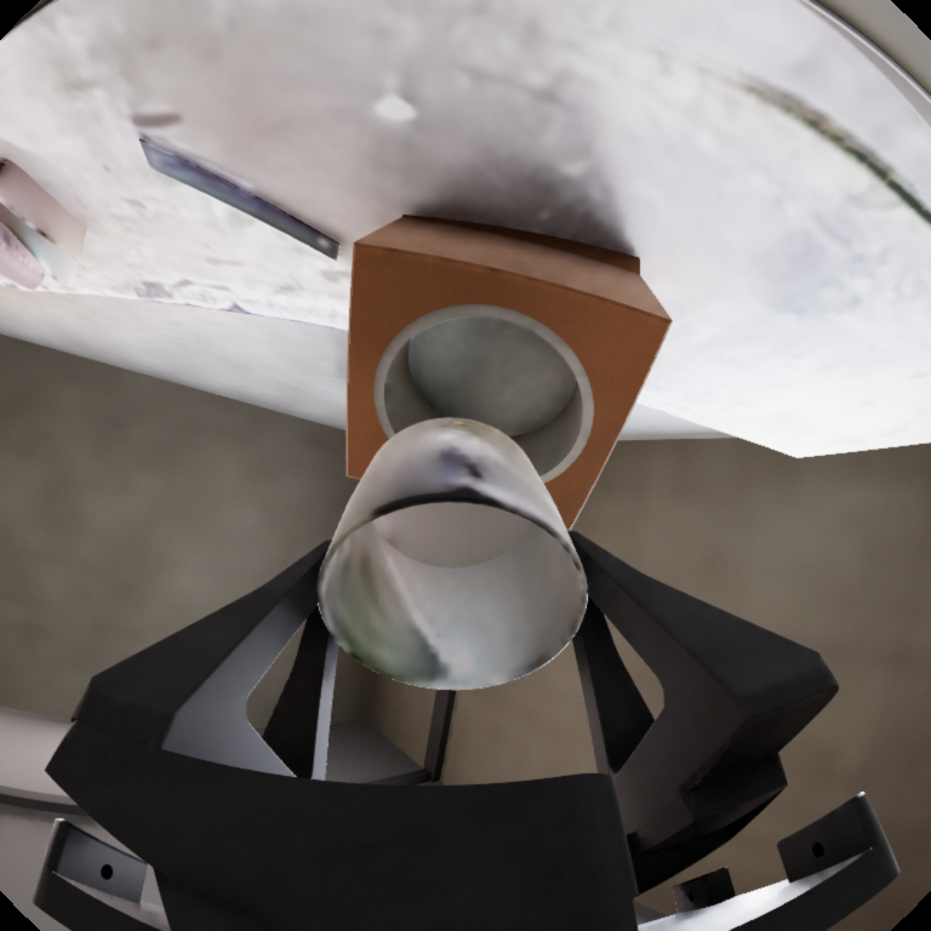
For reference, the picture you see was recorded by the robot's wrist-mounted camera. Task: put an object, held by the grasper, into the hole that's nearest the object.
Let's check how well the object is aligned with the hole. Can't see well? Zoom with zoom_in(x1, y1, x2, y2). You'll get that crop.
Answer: zoom_in(210, 220, 680, 690)
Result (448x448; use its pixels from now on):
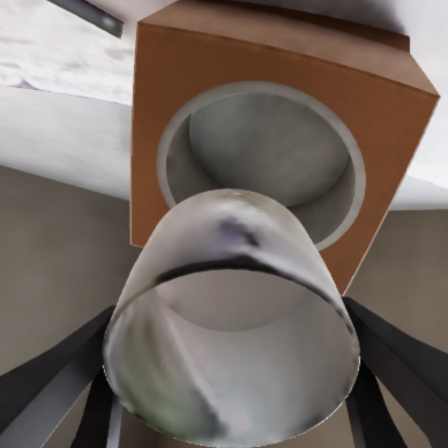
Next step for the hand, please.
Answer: Tilt the object's back end 8 degrees left and 16 degrees to the far side, pivoting on its leading end. Move the object 2.9 mm right and 22.8 mm to the near side. Then guide it straight in.
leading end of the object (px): (230, 265)
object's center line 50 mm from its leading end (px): (232, 370)
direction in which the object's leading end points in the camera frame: [-0.03, -0.45, 0.89]
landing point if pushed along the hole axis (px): (240, 229)
